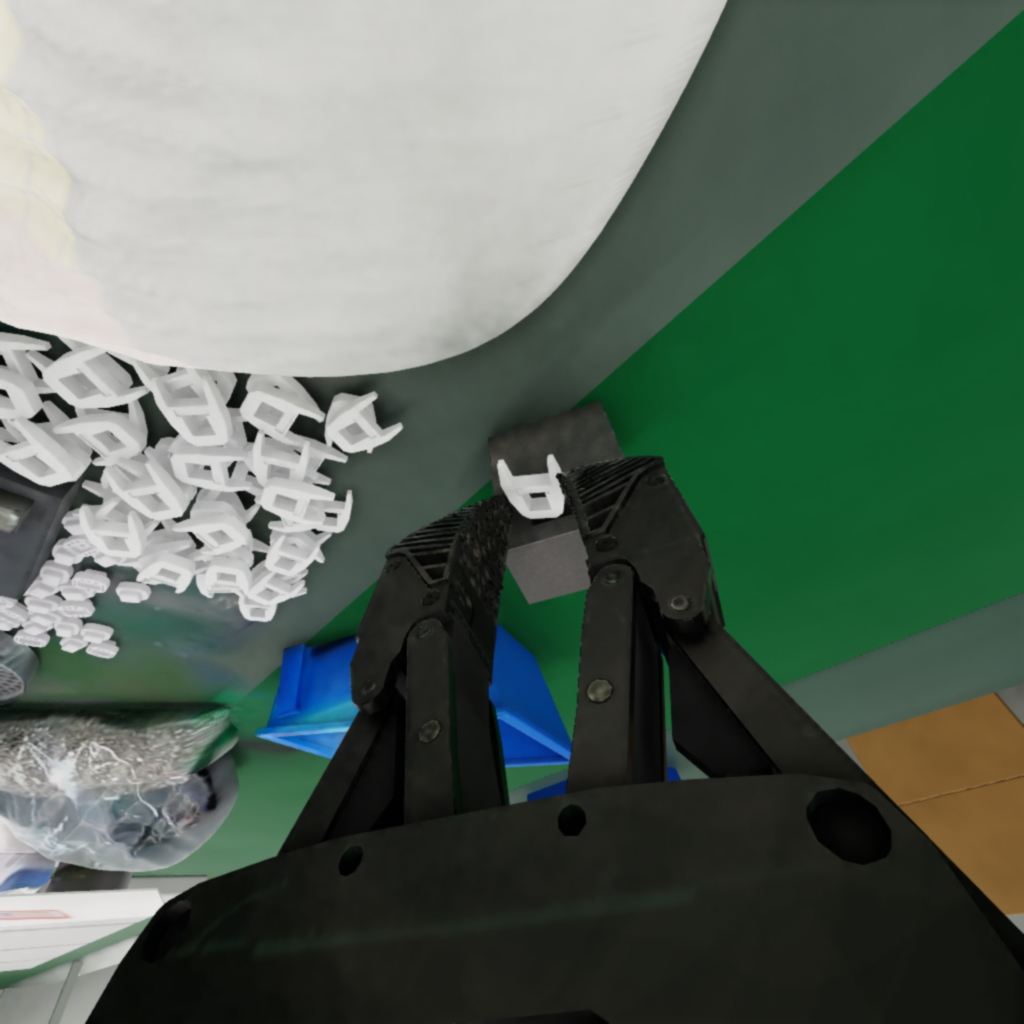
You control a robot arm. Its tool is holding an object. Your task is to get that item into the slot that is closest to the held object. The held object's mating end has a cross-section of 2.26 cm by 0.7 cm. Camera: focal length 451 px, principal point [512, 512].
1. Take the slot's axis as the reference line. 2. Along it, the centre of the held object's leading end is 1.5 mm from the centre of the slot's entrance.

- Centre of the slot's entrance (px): [557, 509]
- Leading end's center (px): [544, 512]
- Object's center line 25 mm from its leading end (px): [527, 472]
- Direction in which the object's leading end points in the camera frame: [0.30, 0.59, 0.75]
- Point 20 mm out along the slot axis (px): [544, 475]
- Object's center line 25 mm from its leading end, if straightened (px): [527, 469]
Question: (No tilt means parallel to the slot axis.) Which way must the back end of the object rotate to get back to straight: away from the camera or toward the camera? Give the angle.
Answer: Away from the camera, 4°
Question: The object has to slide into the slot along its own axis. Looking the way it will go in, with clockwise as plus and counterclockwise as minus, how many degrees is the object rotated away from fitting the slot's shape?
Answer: +17°
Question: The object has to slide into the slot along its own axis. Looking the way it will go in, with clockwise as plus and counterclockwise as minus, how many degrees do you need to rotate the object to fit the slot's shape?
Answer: -17°
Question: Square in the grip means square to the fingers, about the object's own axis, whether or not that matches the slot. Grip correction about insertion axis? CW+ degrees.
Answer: -16°
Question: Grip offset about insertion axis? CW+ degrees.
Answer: +16°
